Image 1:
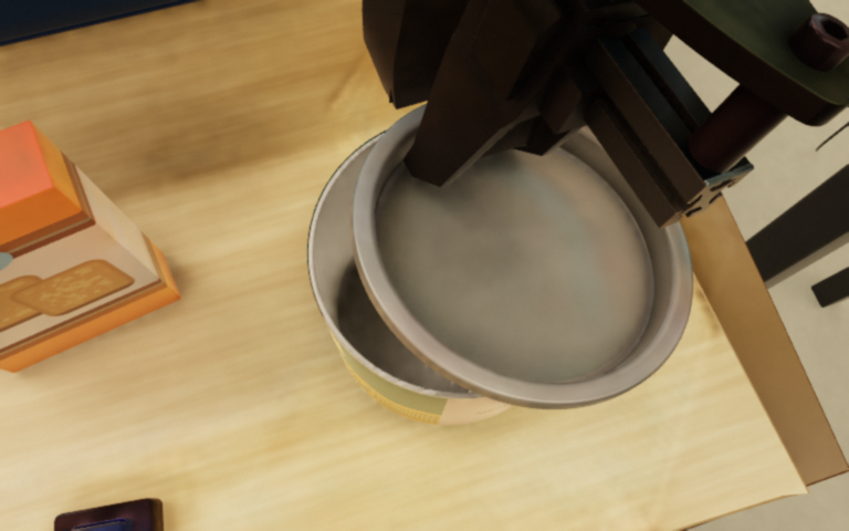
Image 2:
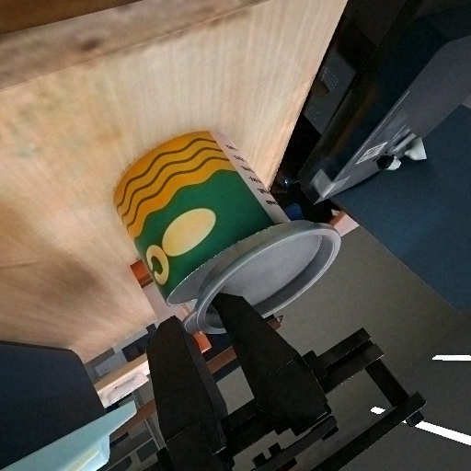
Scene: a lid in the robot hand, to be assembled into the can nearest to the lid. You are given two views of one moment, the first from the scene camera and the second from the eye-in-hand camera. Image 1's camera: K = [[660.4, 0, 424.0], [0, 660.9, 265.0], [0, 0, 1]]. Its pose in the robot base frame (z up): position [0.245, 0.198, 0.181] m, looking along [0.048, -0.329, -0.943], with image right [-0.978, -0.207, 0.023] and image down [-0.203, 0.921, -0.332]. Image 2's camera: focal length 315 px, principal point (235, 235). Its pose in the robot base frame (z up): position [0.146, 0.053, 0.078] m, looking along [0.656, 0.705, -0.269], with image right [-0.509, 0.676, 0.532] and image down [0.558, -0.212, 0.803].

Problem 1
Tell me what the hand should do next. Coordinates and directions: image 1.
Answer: Tilt the lid's back end 9.0 degrees left and 12.3 degrees toward the camera, pivoting on its leading end. Shift the lid 11.1 mm left and 1.5 mm away from the camera. Then slide it straight in.
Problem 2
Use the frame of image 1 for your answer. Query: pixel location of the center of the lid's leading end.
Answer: (514, 252)
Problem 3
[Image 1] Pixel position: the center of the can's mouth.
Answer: (459, 245)
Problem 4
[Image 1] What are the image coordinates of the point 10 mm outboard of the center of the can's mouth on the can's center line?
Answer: (462, 227)
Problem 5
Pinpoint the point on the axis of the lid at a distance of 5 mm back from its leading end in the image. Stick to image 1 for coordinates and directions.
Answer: (523, 239)
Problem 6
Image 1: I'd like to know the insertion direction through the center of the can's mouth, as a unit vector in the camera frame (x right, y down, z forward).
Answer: [-0.02, 0.33, 0.94]
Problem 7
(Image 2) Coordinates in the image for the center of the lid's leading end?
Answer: (261, 270)
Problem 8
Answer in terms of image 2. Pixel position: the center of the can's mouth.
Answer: (232, 266)
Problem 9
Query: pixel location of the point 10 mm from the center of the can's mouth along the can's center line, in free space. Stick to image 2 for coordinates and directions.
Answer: (244, 285)
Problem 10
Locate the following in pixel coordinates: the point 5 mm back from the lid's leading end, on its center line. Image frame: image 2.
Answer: (267, 279)
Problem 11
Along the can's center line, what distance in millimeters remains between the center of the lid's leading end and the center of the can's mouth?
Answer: 9.3 mm
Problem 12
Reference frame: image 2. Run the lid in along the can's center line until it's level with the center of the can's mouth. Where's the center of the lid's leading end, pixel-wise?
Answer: (249, 251)
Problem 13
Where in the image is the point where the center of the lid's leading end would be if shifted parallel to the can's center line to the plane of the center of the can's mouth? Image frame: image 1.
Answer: (507, 267)
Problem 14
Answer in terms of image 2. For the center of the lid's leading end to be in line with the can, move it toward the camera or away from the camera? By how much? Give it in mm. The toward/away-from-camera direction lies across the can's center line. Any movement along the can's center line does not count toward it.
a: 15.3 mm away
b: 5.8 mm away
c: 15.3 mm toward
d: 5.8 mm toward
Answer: b
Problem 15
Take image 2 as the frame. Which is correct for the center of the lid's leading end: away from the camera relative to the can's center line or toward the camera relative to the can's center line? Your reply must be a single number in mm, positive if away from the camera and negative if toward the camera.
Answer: -5.8
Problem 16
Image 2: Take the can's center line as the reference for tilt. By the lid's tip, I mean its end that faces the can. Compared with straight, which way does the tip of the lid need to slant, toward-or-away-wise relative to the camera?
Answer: Toward the camera
